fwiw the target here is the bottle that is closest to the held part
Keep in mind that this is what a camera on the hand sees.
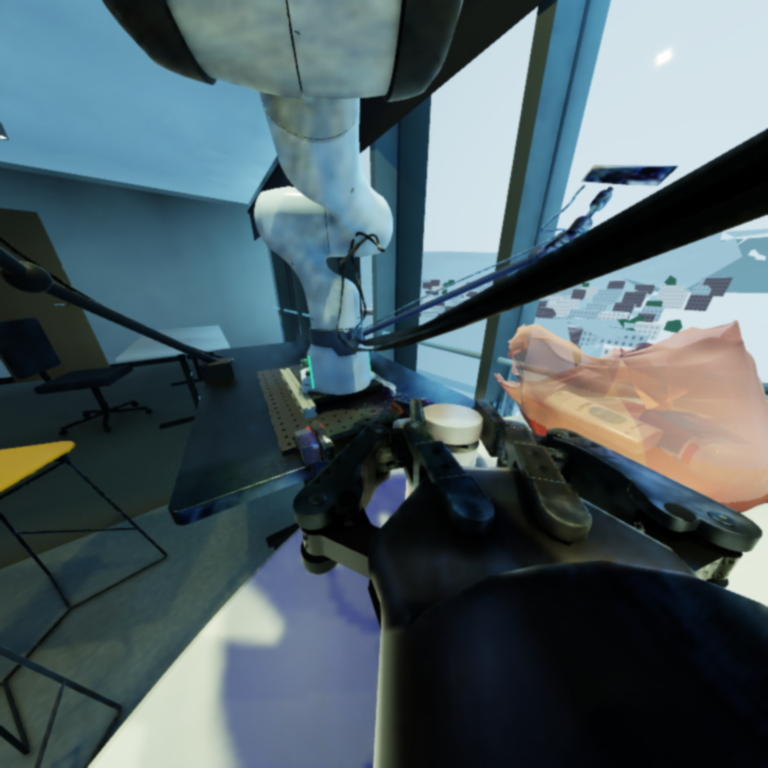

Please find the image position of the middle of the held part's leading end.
(449, 430)

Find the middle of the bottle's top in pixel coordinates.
(451, 436)

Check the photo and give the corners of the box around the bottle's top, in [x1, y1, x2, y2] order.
[425, 422, 478, 453]

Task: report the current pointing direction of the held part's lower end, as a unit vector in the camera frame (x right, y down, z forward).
[0.00, 0.97, 0.25]

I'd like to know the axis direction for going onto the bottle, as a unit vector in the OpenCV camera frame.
[-0.01, 0.92, 0.38]

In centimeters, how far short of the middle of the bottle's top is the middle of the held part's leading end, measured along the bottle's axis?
0.40 cm

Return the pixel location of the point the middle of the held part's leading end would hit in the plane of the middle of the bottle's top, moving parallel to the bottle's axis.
(448, 435)

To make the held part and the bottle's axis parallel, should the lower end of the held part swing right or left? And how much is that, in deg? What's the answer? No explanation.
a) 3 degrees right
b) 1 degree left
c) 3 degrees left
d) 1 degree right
c

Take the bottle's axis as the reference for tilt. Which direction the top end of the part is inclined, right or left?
It is inclined to the left.

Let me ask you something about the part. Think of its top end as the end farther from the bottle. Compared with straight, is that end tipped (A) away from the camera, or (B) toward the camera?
A
